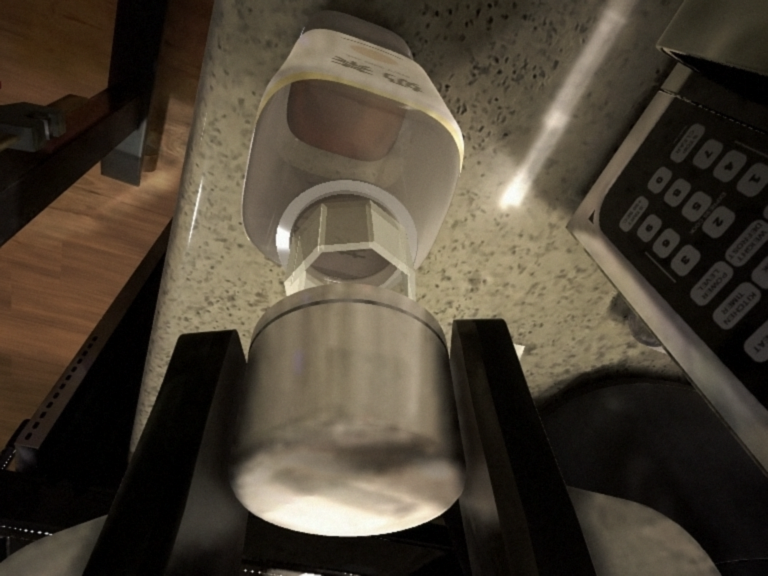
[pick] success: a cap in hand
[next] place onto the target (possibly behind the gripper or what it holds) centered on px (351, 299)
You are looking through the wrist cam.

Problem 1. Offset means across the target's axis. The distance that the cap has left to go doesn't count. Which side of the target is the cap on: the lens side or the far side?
the lens side
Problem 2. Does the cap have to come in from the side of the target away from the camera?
No
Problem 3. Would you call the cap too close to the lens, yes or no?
Yes
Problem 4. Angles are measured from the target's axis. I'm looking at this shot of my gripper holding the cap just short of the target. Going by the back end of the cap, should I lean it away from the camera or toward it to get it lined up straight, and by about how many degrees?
Toward the camera, 9°
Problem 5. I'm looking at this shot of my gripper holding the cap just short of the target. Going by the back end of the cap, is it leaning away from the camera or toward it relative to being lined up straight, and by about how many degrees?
Away from the camera, 9°
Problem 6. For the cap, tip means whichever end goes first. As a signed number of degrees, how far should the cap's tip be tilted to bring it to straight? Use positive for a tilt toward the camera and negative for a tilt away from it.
-9°
